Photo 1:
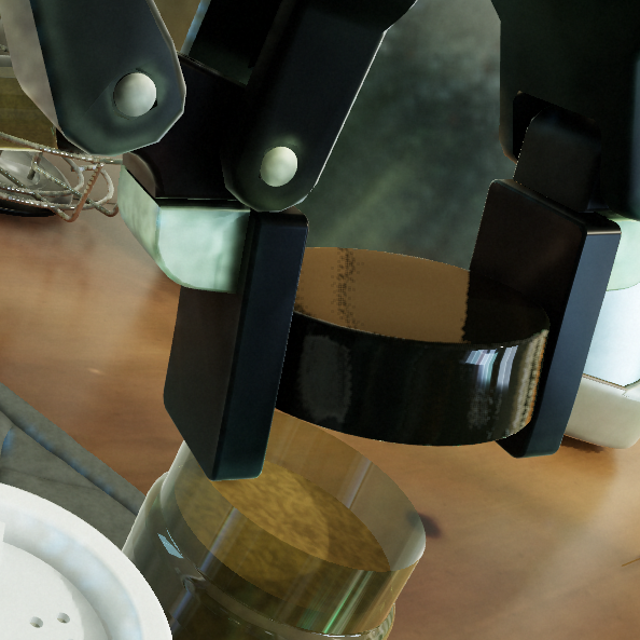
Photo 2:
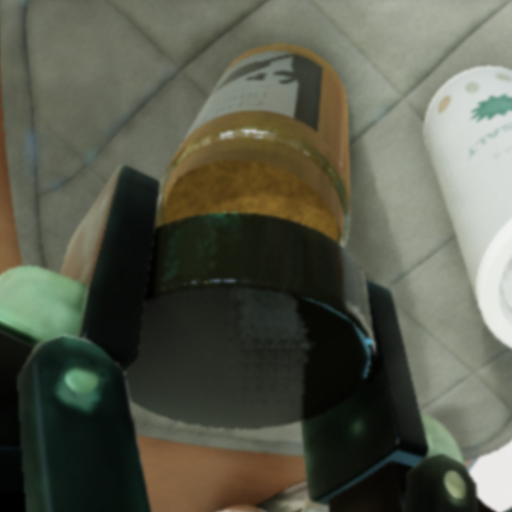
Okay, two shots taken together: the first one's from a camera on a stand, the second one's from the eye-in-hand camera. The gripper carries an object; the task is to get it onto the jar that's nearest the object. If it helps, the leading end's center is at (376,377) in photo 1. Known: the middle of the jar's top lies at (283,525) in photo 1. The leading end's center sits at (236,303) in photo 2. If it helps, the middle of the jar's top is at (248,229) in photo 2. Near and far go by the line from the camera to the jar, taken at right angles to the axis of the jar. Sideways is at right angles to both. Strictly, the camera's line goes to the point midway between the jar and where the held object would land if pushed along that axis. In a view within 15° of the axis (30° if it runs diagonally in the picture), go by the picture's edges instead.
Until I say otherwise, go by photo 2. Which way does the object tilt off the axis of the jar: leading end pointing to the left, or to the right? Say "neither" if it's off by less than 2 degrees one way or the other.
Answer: left

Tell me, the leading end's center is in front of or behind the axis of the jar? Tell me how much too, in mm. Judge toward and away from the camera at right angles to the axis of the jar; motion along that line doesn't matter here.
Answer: 3.1 mm in front

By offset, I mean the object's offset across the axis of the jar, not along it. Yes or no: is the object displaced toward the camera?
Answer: Yes

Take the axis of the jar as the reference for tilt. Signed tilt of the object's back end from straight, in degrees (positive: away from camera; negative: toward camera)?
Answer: +14°

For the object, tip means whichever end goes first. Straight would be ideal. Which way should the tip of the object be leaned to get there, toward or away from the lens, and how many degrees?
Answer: Away from the lens, 14°

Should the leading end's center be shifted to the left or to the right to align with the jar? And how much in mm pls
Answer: 1.2 mm left

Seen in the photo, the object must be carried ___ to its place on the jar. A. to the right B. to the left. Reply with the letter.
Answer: B
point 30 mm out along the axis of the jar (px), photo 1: (365,365)
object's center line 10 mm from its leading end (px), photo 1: (386,312)
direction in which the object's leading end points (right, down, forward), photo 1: [-0.10, 0.97, 0.24]
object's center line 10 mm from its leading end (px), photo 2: (234,351)
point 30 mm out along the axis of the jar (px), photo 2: (225,314)
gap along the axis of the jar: 30.0 mm
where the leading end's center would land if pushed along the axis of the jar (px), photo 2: (257,218)
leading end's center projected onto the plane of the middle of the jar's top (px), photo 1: (292,539)
